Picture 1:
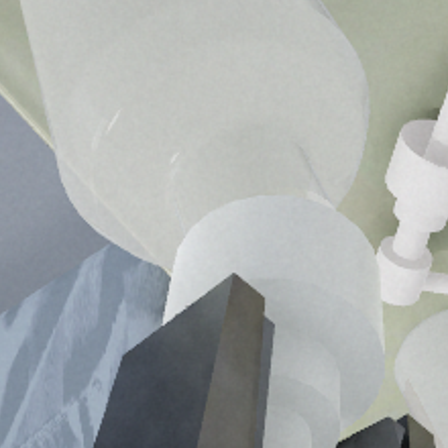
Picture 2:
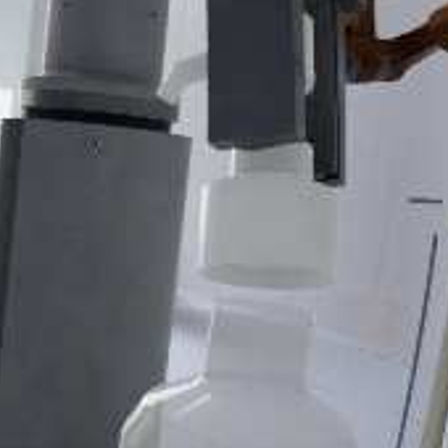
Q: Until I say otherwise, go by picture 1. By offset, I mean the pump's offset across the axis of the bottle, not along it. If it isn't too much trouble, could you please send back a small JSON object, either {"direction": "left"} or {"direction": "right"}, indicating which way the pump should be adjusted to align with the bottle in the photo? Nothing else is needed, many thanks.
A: {"direction": "right"}
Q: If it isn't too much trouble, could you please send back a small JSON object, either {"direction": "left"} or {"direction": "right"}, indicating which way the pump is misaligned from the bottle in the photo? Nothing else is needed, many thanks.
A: {"direction": "left"}
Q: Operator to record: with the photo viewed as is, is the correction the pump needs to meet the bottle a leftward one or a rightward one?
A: Rightward
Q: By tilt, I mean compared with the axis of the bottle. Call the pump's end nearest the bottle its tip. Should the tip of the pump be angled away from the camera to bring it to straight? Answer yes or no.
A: no
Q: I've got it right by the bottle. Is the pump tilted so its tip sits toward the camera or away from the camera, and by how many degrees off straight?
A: Tip away from the camera, 8°
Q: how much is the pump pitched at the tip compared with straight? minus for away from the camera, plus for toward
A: -8°
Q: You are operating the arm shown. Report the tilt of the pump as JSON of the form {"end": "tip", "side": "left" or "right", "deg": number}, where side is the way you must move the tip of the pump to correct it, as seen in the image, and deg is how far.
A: {"end": "tip", "side": "left", "deg": 19}
